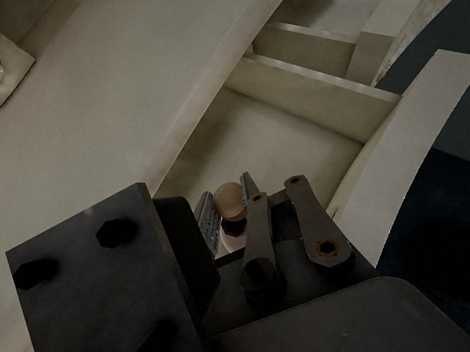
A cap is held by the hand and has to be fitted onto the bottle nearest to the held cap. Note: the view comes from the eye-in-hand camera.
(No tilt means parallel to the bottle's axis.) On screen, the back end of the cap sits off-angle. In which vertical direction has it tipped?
Up
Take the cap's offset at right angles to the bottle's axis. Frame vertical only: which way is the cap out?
Toward the top
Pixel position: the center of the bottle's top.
[233, 222]
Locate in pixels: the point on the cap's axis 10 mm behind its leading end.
[230, 200]
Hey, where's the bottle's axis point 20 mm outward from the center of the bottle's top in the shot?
[225, 221]
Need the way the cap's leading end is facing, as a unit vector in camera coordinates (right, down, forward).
[0.33, 0.41, 0.85]
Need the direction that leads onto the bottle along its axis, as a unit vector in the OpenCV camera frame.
[0.29, 0.29, 0.91]
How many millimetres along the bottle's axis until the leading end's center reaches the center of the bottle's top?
Can't tell exactly at this size: probably 4 to 21 mm. A closer look would settle it.
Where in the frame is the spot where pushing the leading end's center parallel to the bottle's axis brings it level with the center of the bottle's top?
[237, 205]
